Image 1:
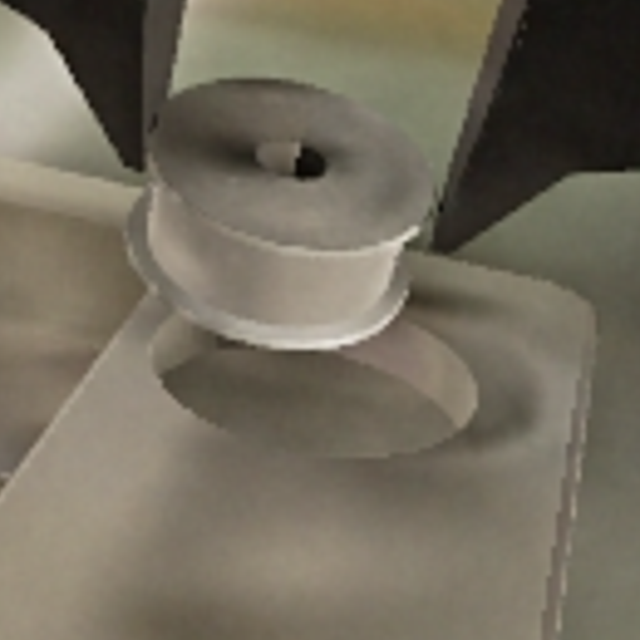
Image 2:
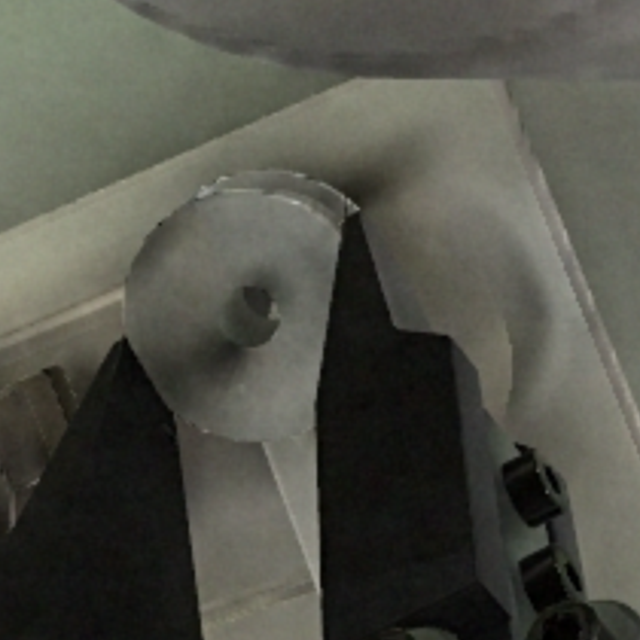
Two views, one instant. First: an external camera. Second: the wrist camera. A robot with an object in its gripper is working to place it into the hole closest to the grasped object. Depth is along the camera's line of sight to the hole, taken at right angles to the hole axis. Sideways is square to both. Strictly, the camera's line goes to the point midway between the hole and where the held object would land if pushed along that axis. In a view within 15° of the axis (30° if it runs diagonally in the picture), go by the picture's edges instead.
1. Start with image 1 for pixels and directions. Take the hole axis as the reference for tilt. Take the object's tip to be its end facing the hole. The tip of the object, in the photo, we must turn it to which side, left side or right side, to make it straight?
right

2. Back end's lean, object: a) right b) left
a

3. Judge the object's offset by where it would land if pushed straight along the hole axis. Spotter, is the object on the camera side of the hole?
No

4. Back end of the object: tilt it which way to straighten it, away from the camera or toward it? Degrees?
Away from the camera, 12°

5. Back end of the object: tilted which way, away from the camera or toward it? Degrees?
Toward the camera, 12°

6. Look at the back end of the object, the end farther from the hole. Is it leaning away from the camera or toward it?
Toward it

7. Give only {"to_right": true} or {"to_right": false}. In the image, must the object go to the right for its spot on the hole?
{"to_right": true}
